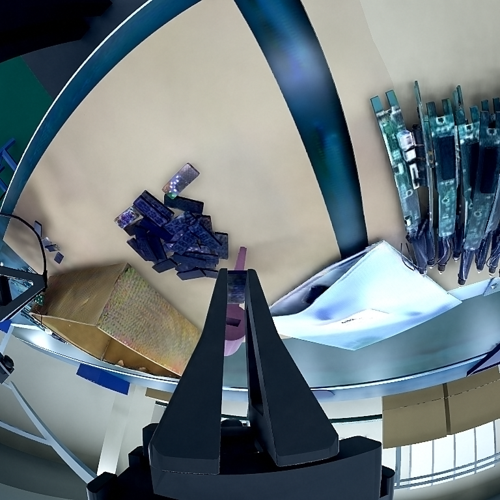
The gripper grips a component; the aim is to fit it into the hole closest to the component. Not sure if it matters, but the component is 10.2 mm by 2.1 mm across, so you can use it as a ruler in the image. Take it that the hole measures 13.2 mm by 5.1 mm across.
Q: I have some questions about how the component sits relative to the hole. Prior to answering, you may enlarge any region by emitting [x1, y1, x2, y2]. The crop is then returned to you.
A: [190, 230, 290, 330]
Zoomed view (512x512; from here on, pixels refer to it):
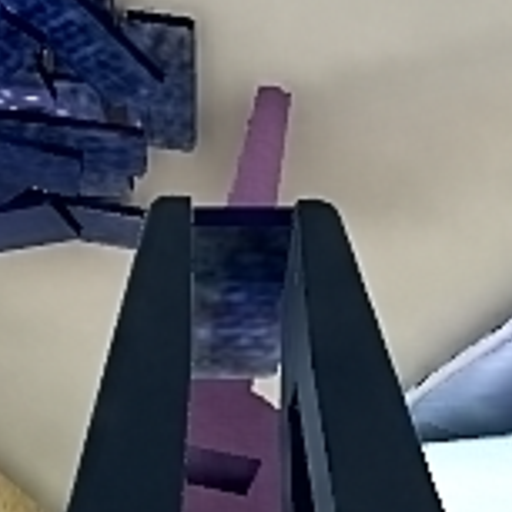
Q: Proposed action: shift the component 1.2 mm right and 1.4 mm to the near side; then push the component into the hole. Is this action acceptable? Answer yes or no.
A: No. Tilt the component's tail end 6 deg right, pivoting on its leading end. Roll it 12 deg clockwise, as seen from its tail end. Then make that move, and guide it straight in.
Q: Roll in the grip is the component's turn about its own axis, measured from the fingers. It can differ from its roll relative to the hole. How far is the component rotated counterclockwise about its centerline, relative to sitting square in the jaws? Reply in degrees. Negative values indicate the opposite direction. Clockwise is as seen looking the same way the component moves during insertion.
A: 2
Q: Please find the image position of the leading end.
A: [227, 370]
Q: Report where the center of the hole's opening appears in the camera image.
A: [205, 467]
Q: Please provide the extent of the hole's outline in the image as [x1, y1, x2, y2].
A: [146, 437, 262, 497]
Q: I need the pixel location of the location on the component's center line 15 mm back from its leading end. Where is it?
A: [234, 294]
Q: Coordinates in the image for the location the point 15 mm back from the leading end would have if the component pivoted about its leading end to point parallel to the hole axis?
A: [252, 297]
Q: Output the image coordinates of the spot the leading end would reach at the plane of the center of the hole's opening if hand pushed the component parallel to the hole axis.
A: [199, 454]
